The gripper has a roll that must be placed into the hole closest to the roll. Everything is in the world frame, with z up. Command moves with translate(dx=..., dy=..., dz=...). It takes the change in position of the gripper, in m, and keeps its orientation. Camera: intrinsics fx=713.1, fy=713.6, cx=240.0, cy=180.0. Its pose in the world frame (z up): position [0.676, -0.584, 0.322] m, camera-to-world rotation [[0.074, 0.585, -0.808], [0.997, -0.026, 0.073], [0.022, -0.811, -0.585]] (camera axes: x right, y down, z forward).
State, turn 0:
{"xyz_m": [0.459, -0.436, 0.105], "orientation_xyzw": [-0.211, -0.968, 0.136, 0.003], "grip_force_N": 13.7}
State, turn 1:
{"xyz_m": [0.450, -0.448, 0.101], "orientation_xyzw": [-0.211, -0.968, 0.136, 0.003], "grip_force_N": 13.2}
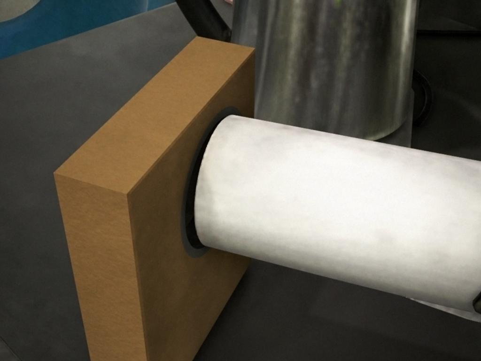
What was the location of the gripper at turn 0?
[0.459, -0.436, 0.105]
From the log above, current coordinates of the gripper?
[0.450, -0.448, 0.101]
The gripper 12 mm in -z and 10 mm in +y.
translate(dx=0.000, dy=0.010, dz=-0.012)
